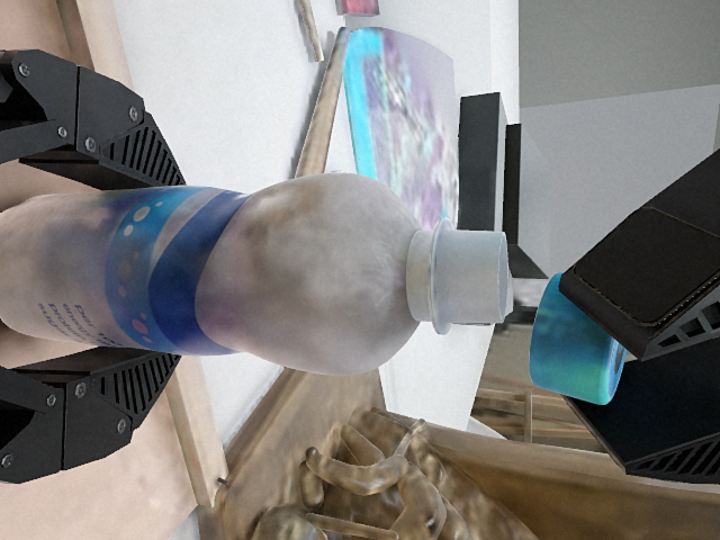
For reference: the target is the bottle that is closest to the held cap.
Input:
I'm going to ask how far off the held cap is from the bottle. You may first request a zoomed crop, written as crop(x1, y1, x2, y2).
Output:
crop(350, 110, 670, 430)
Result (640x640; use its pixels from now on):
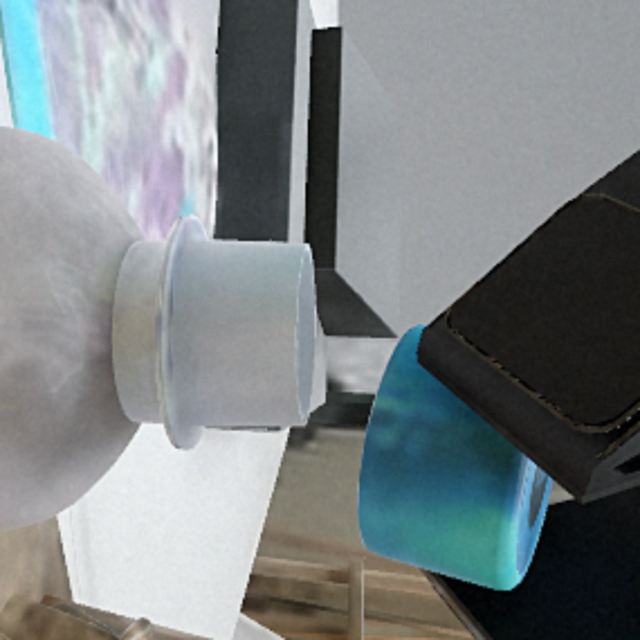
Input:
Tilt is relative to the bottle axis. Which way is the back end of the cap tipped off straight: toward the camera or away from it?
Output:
The back end is tipped toward the camera.
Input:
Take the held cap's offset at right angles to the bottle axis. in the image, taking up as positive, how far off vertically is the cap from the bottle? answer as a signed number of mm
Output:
-13 mm
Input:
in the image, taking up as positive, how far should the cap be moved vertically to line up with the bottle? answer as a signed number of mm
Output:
+13 mm
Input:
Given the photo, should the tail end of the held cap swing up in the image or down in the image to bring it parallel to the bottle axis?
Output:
Up
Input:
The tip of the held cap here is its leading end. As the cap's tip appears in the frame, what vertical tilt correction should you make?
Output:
Tip tilted down
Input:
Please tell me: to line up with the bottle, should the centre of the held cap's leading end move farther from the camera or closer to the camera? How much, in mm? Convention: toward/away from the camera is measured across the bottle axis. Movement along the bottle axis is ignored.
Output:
Can't tell exactly from this view: somewhere between 9 mm closer and 2 mm farther. A closer look or another angle would help.
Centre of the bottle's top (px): (306, 334)
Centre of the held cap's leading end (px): (397, 438)
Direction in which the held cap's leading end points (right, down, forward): [-0.78, -0.16, 0.61]
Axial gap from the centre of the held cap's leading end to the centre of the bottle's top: 12 mm
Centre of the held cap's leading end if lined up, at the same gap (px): (399, 337)
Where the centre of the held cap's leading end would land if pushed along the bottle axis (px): (306, 432)
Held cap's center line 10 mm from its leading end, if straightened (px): (481, 444)
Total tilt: 16°
